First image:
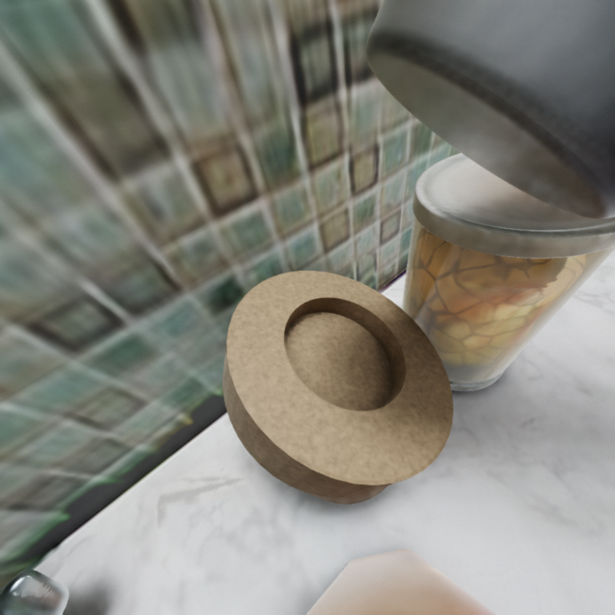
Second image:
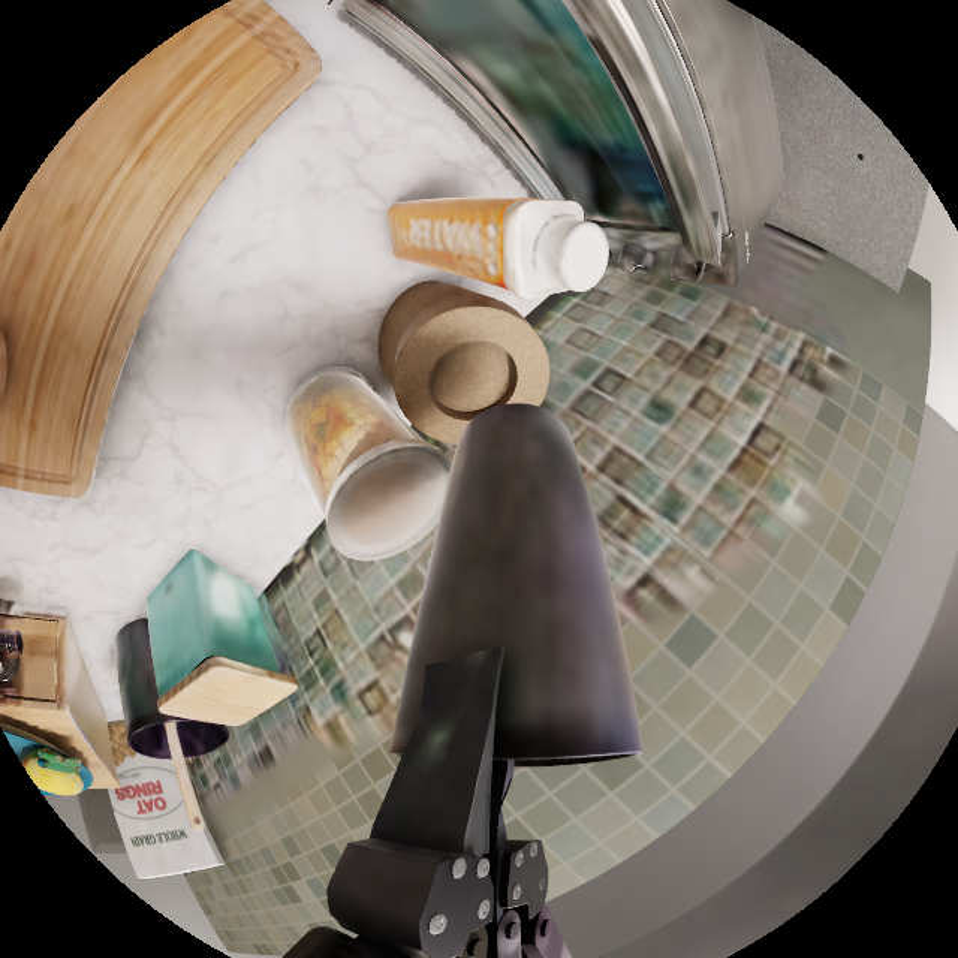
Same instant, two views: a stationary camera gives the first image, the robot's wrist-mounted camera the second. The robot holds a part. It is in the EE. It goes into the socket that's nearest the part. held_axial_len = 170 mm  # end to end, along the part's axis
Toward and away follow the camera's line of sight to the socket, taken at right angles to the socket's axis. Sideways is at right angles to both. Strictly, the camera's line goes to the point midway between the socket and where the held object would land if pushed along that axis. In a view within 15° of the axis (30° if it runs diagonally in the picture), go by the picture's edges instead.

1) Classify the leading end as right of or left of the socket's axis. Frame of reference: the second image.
Right
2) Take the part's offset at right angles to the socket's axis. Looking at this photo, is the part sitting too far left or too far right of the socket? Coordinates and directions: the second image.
It's sitting too far right.
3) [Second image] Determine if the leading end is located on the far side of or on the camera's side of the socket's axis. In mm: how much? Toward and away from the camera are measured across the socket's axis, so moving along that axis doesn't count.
3.6 mm to the camera's side
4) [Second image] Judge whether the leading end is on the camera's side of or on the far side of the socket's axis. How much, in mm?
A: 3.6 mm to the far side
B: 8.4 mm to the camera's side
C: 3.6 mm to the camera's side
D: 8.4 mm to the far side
C
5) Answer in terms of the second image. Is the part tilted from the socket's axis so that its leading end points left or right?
Right
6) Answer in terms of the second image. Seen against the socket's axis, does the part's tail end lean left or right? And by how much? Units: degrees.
11° left
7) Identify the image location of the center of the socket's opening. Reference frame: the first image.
[347, 344]
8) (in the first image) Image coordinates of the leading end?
[471, 141]
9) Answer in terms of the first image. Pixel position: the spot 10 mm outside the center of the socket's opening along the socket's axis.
[354, 333]
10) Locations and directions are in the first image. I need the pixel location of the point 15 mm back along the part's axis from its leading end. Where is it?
[531, 69]
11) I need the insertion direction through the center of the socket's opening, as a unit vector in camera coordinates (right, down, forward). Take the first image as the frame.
[-0.29, 0.67, 0.68]
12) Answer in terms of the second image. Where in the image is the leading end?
[514, 450]
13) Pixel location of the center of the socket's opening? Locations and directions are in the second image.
[473, 382]
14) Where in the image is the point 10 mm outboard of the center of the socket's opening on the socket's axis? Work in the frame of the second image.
[475, 388]
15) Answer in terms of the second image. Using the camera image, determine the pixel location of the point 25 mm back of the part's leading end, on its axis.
[515, 478]
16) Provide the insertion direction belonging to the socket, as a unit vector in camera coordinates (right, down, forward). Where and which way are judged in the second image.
[-0.14, -0.68, 0.72]
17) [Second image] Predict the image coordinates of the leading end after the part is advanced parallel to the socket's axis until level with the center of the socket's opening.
[487, 374]
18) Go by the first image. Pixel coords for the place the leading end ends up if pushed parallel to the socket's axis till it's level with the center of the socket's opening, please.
[331, 353]
